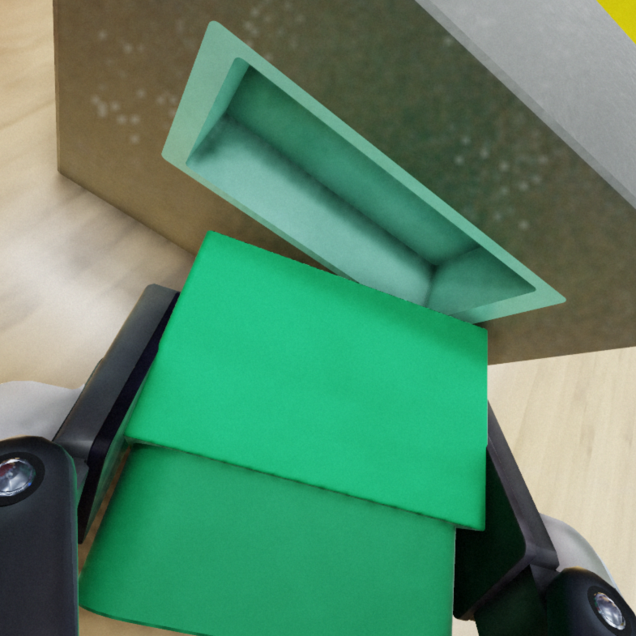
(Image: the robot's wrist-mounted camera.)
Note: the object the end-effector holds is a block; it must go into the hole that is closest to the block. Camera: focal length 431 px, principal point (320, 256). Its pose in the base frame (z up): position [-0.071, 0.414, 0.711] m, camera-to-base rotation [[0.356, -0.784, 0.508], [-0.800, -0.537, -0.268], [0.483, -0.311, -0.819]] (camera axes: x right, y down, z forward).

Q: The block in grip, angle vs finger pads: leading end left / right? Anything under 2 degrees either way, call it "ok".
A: ok
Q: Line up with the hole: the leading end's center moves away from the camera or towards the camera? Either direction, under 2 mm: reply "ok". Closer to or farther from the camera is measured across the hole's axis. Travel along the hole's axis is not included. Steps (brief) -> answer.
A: Leading end at (331, 308), hole at (352, 224)
Gap along the axis ≈ 6.1 mm
Pushed straight in, it lands at (340, 287)
Its miss has a component of 62.2 px away from the camera
Scale that way ≈ 2.41 px/mm
Offset = 62.2 / 2.41 = 25.8 mm
Answer: towards
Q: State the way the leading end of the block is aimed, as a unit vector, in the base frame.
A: [0.99, 0.14, -0.07]
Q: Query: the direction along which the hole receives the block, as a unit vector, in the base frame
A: [1.00, 0.00, 0.00]
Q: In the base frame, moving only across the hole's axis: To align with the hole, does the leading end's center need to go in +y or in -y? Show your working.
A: Move right ≈ -2.8 mm, along [0.00, -0.93, 0.37]
Move away from the camera ≈ -25.8 mm, along [0.00, -0.37, -0.93]
y: -2.8 × -0.93 + -25.8 × -0.37 = 12.2 mm
Answer: +y
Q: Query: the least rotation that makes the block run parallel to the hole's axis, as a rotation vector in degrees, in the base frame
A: [0, -4, -8]
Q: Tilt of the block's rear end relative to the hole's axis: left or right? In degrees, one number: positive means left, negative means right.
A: -9
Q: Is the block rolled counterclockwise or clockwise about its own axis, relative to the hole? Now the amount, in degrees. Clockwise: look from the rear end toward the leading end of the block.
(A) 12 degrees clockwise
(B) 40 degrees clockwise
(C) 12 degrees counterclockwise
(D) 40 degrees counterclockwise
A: C
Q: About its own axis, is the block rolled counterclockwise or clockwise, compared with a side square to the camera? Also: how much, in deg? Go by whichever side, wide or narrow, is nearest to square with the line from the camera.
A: 15 degrees clockwise
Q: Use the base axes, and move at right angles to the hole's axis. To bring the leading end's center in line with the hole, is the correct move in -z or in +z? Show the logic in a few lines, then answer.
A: Move right ≈ -2.8 mm, along [0.00, -0.93, 0.37]
Move away from the camera ≈ -25.8 mm, along [0.00, -0.37, -0.93]
z: -2.8 × 0.37 + -25.8 × -0.93 = 23.0 mm
Answer: +z
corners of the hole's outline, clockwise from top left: (236, 54), (538, 290), (419, 323), (184, 164)
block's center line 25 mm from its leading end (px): (308, 417)
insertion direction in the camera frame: [0.36, -0.78, 0.51]
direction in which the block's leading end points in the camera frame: [0.20, -0.83, 0.53]
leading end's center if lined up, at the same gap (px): (341, 249)
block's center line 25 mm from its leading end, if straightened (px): (289, 411)
